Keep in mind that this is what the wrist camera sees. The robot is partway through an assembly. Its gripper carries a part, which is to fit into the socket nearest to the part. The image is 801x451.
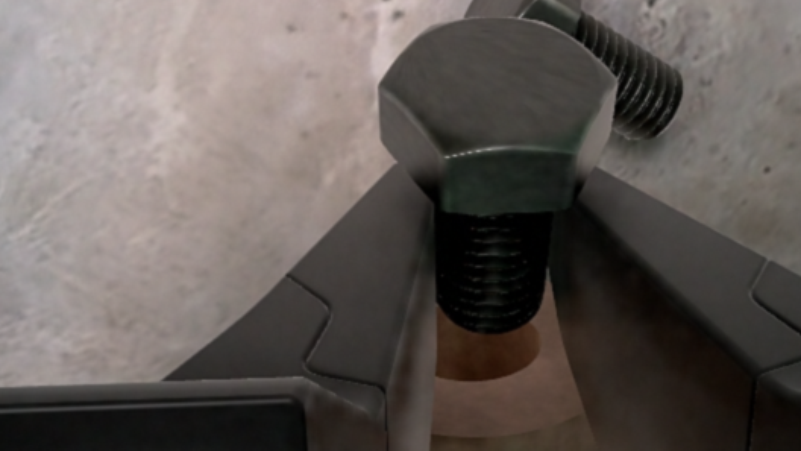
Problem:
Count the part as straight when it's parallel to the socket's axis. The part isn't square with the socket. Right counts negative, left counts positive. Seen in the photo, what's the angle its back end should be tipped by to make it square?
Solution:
2°
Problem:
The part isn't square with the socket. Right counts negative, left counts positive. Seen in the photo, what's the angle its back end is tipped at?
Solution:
-2°
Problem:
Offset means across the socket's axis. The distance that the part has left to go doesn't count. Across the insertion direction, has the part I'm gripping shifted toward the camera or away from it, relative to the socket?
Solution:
It has shifted toward the camera.
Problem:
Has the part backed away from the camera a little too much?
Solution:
No
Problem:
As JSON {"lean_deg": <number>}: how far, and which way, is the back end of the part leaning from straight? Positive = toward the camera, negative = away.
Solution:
{"lean_deg": 23}
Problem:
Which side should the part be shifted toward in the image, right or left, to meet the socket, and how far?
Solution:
Left, 2.7 mm
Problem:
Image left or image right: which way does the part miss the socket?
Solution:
Image right
